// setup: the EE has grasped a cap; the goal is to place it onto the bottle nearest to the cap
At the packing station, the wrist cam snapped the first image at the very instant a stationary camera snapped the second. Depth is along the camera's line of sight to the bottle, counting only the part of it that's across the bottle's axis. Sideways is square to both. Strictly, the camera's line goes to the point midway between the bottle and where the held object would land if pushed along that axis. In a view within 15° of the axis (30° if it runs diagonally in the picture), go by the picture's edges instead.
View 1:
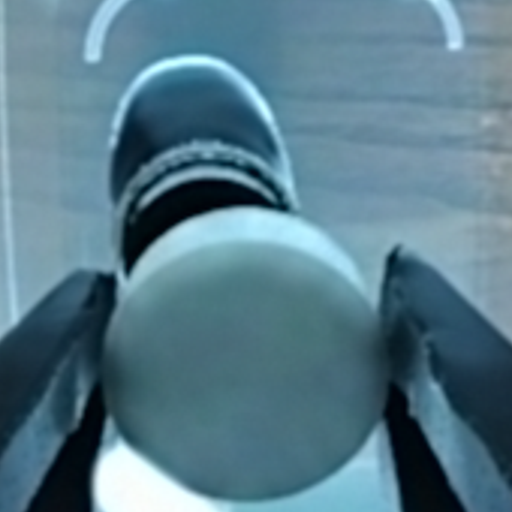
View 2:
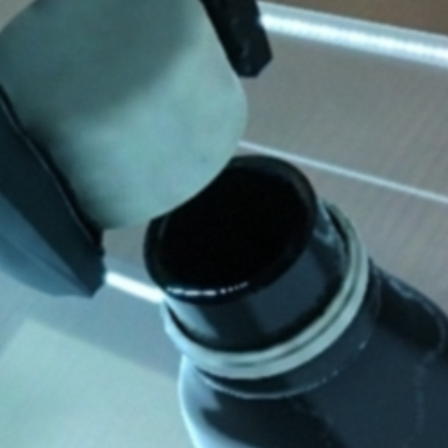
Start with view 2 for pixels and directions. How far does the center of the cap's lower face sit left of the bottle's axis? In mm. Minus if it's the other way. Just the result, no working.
4.3
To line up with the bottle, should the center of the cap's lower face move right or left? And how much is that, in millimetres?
Right, 4.3 mm
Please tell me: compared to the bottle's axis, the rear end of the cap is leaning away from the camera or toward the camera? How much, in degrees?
Away, 1 degree
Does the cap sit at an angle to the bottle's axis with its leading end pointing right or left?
Left
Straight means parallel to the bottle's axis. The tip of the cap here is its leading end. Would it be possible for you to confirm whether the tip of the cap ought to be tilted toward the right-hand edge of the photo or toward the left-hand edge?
It ought to be tilted toward the right-hand edge.
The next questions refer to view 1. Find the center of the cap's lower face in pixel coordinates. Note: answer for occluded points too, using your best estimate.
[245, 333]
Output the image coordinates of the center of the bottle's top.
[210, 263]
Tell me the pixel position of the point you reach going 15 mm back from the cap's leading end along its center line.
[245, 381]
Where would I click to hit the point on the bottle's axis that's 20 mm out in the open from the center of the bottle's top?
[216, 307]
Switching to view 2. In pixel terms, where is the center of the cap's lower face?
[131, 138]
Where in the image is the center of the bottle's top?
[226, 224]
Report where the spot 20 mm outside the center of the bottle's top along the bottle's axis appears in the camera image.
[166, 127]
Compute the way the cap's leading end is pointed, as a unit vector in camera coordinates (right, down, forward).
[0.39, 0.67, 0.63]
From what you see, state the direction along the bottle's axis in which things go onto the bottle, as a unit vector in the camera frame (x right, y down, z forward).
[0.44, 0.62, 0.65]
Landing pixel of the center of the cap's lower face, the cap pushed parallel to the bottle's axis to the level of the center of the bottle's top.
[195, 237]
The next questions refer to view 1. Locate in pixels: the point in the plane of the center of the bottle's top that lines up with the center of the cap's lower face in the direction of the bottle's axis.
[234, 283]
